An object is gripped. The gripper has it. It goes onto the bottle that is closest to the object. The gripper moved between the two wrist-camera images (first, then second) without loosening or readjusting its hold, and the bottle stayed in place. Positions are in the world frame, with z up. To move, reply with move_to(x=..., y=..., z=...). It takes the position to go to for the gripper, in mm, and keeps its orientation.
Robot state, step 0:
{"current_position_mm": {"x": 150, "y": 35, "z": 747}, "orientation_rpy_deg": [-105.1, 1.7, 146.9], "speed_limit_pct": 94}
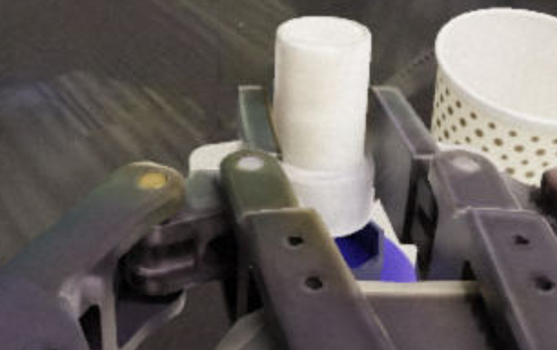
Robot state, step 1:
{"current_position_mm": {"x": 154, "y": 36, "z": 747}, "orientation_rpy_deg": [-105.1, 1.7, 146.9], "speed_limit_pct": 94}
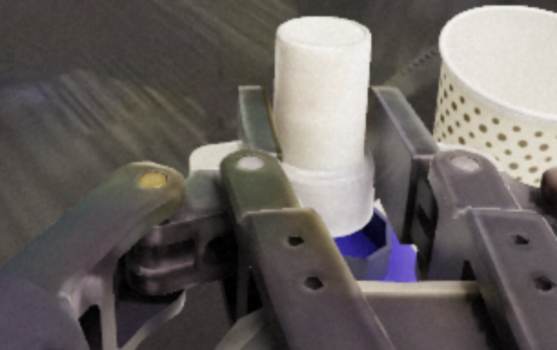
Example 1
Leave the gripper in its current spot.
move_to(x=154, y=36, z=747)
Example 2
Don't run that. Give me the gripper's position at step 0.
{"x": 150, "y": 35, "z": 747}
